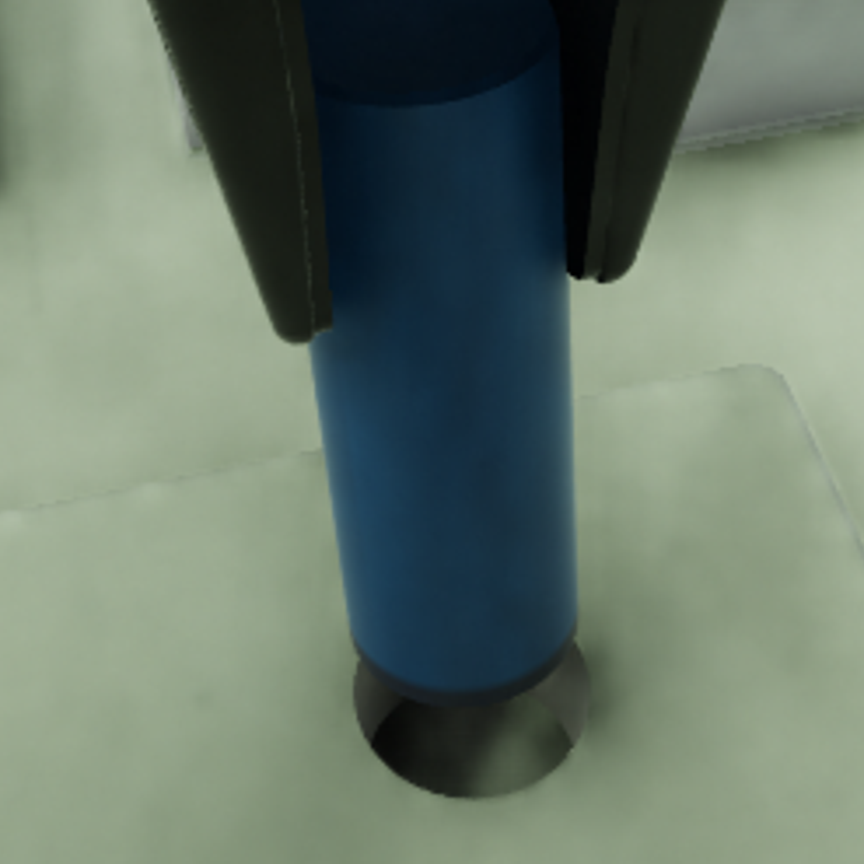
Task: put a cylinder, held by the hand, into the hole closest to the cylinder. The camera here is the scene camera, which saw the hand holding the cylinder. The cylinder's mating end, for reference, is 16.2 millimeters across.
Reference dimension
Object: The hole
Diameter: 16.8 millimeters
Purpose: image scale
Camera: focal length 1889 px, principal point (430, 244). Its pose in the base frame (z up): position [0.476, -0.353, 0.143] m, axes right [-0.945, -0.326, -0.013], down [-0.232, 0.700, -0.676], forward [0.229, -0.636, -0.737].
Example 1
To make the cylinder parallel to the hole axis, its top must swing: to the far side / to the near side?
near side

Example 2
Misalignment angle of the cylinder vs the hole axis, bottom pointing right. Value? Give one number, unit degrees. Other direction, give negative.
3

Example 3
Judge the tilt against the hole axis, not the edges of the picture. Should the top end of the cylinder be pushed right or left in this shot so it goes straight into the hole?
Right.

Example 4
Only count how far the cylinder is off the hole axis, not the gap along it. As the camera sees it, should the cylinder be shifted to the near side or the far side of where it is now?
the near side

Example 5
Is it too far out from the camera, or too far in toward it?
Too far out from the camera, 2.0 mm.

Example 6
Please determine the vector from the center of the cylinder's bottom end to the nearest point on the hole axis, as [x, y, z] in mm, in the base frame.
[-1.2, 1.7, 0.0]

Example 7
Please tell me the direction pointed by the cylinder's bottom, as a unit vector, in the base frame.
[-0.10, 0.12, -0.99]

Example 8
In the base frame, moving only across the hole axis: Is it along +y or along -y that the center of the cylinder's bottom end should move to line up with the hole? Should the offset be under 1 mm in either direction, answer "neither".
+y

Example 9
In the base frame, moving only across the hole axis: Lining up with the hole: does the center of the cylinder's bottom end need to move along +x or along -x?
-x
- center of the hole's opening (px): (471, 687)
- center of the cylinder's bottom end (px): (463, 618)
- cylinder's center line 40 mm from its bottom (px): (428, 159)
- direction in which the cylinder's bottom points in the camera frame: [0.06, 0.78, 0.63]
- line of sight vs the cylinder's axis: 40°
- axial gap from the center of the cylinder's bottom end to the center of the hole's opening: 6.2 mm
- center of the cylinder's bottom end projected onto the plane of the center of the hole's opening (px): (463, 663)
